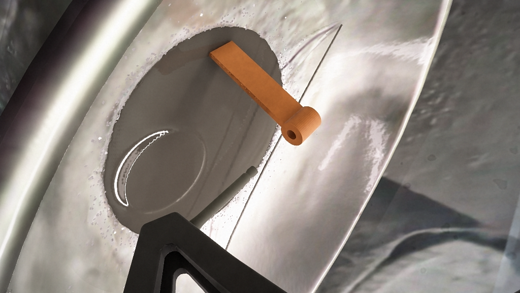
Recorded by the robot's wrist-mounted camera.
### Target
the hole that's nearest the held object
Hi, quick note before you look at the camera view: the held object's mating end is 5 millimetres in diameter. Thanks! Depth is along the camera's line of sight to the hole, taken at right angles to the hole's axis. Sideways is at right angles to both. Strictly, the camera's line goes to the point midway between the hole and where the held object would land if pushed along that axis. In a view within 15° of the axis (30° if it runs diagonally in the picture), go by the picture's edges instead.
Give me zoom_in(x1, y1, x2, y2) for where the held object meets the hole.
zoom_in(210, 100, 320, 210)
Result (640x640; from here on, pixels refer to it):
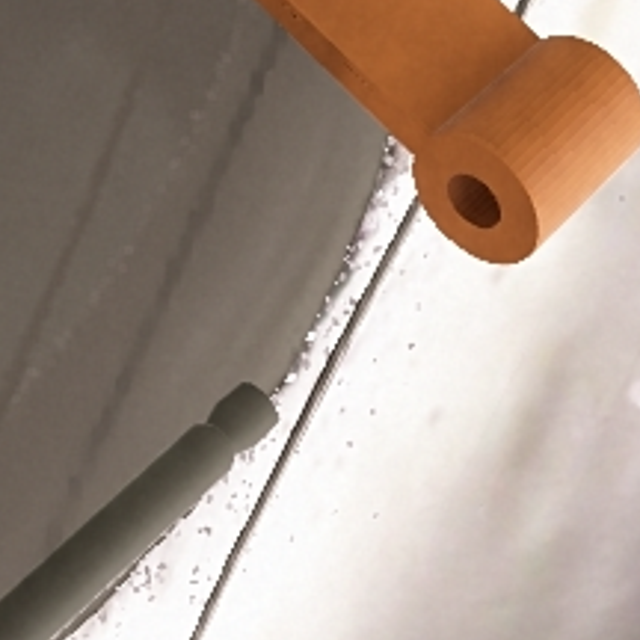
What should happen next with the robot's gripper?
Shift the held object 5 mm closer to the camera. Then slide it straight in.
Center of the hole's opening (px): [473, 201]
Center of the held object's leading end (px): [257, 404]
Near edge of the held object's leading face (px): [267, 395]
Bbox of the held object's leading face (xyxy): [236, 381, 279, 427]
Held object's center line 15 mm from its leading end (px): [136, 517]
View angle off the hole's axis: 53°
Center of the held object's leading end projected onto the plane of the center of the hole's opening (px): [453, 223]
